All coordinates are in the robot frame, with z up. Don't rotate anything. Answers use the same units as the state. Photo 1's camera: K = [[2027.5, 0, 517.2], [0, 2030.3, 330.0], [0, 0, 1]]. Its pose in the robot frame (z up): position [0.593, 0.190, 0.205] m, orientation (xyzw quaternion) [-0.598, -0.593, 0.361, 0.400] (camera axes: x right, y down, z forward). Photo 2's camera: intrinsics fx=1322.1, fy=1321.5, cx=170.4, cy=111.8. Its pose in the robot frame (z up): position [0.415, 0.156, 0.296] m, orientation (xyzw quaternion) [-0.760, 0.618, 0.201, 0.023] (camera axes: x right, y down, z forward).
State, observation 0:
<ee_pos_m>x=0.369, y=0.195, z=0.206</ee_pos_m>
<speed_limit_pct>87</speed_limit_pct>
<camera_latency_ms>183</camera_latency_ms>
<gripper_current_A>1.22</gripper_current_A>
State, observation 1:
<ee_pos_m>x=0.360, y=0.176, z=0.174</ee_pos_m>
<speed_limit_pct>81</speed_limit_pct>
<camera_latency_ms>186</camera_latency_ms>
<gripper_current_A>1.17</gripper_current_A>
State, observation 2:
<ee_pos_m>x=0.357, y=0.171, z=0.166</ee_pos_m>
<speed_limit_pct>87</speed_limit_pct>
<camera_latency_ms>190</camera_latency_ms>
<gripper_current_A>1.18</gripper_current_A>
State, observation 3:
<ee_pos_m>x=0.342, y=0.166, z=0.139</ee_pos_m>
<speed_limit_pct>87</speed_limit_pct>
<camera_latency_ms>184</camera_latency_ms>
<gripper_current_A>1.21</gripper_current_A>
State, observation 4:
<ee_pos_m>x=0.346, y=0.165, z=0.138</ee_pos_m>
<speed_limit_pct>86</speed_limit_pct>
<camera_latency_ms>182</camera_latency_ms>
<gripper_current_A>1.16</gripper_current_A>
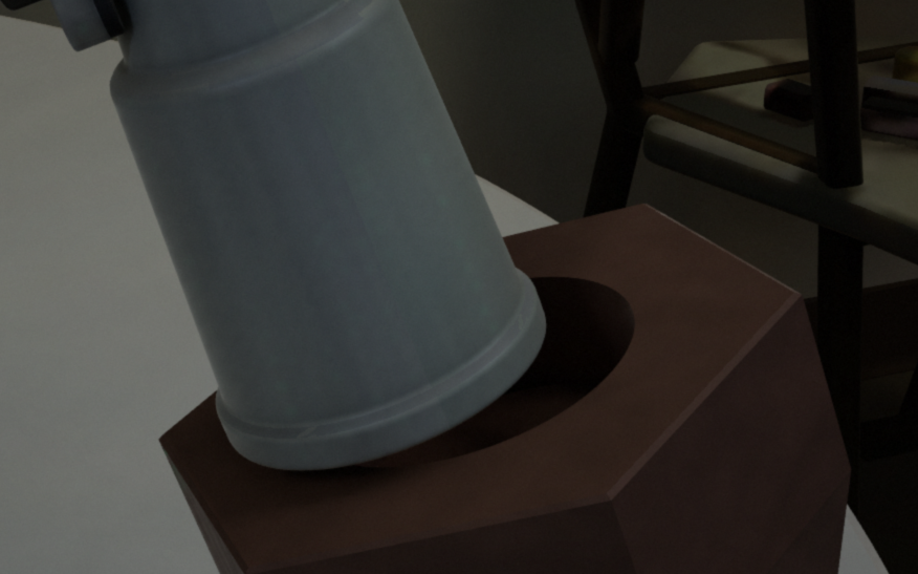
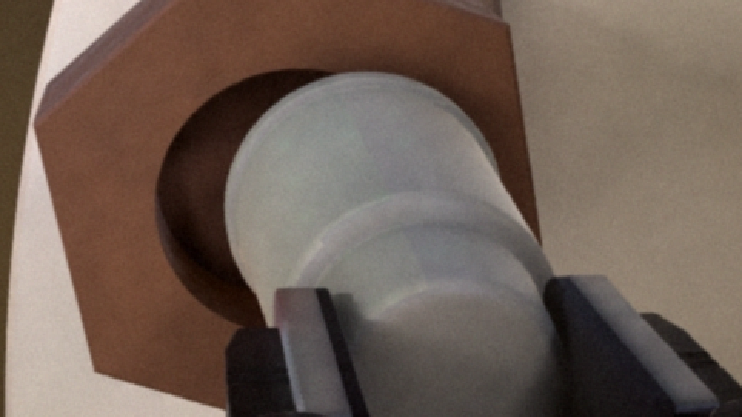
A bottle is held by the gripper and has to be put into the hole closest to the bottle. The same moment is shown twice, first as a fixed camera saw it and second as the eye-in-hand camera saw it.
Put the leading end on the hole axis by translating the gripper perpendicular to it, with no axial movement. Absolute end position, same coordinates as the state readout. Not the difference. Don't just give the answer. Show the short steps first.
Now at x=0.346, y=0.165, z=0.138
Move by x=-0.003, y=0.010, z=0.004
x: 0.346 - 0.003 = 0.343
y: 0.165 + 0.010 = 0.175
z: 0.138 + 0.004 = 0.142
Final answer: x=0.343, y=0.175, z=0.142
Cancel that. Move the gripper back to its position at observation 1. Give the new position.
x=0.360, y=0.176, z=0.174
